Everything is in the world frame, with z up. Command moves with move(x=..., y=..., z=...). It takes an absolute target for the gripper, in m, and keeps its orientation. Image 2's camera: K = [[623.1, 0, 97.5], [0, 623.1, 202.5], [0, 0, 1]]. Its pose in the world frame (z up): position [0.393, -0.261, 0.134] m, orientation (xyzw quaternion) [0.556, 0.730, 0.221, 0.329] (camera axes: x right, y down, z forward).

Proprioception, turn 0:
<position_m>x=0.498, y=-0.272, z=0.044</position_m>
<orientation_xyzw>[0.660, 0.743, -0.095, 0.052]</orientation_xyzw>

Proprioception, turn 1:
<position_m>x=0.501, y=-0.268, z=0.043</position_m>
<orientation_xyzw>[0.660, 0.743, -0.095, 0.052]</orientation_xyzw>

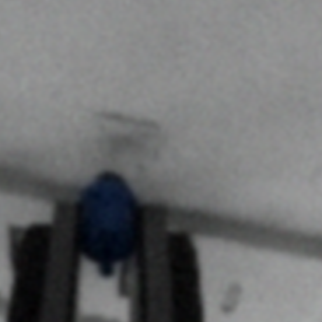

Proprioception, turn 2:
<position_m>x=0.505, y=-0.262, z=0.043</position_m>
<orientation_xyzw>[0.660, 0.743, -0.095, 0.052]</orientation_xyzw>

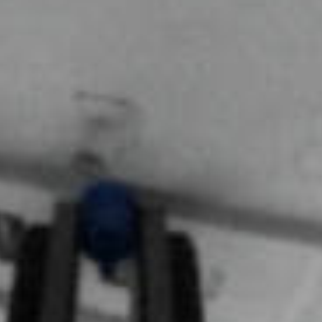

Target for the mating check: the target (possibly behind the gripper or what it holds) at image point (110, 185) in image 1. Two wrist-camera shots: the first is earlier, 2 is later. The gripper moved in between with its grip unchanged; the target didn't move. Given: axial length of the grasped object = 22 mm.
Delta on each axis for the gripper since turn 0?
x=0.007, y=0.010, z=-0.001
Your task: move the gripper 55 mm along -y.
move(x=0.505, y=-0.317, z=0.043)
